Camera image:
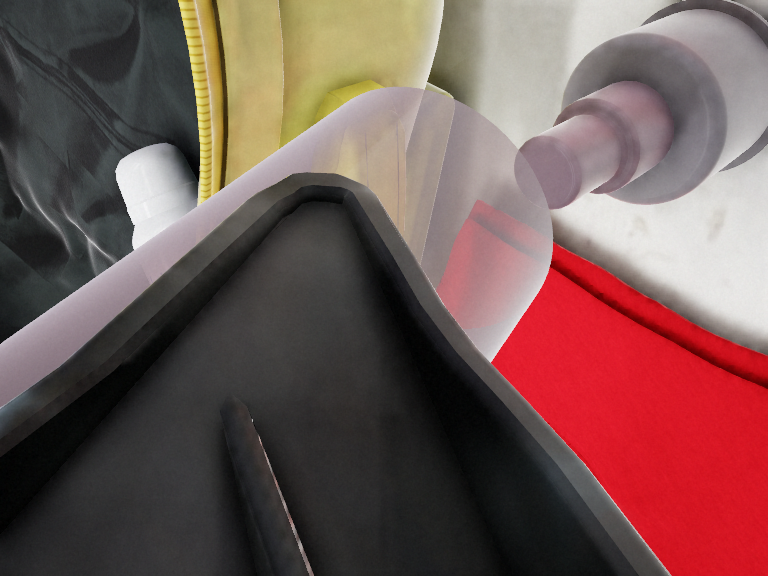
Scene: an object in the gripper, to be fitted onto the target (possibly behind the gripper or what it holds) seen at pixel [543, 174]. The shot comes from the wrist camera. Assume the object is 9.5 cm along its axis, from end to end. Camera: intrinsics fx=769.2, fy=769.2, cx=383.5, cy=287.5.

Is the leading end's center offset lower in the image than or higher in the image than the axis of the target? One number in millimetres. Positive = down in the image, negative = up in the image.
-3.9
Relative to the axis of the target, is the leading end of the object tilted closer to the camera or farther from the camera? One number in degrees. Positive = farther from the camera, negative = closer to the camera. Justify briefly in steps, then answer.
Leading end at [423, 217]
10 mm back along its center line: [396, 244]
If it were straight, that would be at [387, 236]
The difference has a component of 3.2 px closer to the camera
At about 3.79 px/mm, that's 3.2 / 3.79 = 0.8 mm
Its tail end leans asin(0.8 / 10) = 5° that way, so its leading end points farther from the camera
Answer: +5
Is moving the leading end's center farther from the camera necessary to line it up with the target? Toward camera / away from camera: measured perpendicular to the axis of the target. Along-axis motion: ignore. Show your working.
Leading end at [423, 217], target at [543, 174]
Gap along the axis ≈ 31.6 mm
Pushed straight on, it lands at [518, 167]
Its miss has a component of 19.3 px farther from the camera
Scale that way ≈ 3.95 px/mm
Offset = 19.3 / 3.95 = 4.9 mm
Answer: no
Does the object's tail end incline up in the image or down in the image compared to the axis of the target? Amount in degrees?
down, 12°
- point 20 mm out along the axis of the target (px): [487, 206]
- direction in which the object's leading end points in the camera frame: [0.50, -0.54, 0.68]
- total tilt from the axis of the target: 13°
